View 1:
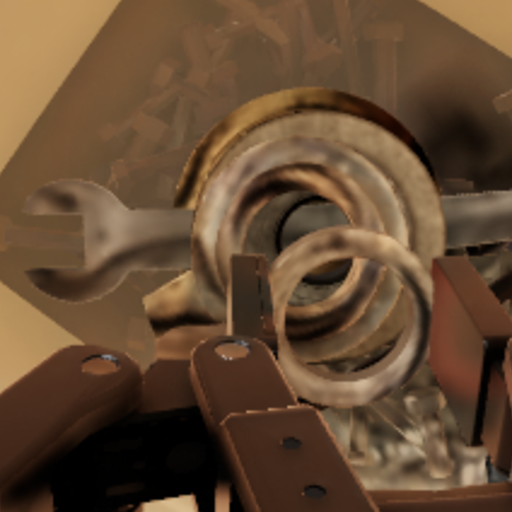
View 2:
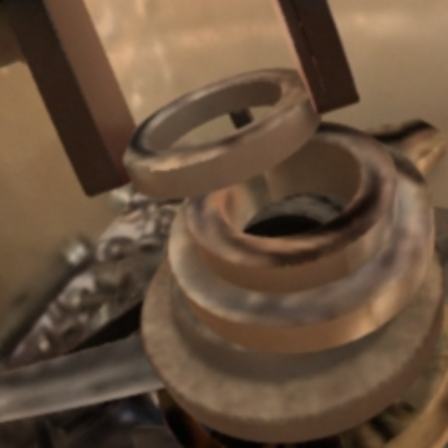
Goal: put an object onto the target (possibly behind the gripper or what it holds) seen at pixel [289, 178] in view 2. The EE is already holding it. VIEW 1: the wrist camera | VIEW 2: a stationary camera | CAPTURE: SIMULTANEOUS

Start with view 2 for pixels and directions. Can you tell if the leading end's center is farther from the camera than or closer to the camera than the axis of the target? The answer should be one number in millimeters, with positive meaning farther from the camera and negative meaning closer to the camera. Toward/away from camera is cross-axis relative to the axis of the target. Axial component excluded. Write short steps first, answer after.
Leading end at [224, 139], target at [289, 178]
Gap along the axis ≈ 3.2 mm
Pushed straight on, it lands at [229, 154]
Its miss has a component of 40.9 px farther from the camera
Scale that way ≈ 3.25 px/mm
Offset = 40.9 / 3.25 = 12.6 mm
Answer: 12.6
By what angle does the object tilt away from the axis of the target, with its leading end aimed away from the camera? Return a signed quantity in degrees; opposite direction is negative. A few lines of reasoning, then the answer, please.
If it were straight, the object would be seen about 61° from end-on
It's seen about 68° from end-on
Its back end leans 68 - 61 = 7° farther from the camera, so its leading end points closer to the camera
Answer: -7
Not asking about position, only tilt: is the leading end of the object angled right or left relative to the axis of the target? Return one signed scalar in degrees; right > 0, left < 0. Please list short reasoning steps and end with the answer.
Leading end at [224, 139]
10 mm back along its center line: [203, 89]
If it were straight, that would be at [207, 91]
The difference has a component of 3.5 px left
At about 5.9 px/mm, that's 3.5 / 5.9 = 0.6 mm
Its back end leans asin(0.6 / 10) = 3° that way, so its leading end points right
Answer: 3
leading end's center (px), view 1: [345, 314]
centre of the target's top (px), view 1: [299, 252]
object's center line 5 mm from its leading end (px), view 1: [349, 320]
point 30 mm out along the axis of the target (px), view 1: [306, 263]
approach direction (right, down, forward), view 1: [0.03, 0.19, 0.98]
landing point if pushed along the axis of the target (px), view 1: [343, 311]
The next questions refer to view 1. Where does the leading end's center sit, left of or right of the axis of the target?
right
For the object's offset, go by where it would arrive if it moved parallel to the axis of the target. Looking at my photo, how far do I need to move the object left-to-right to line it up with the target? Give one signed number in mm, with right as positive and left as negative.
-8.9 mm
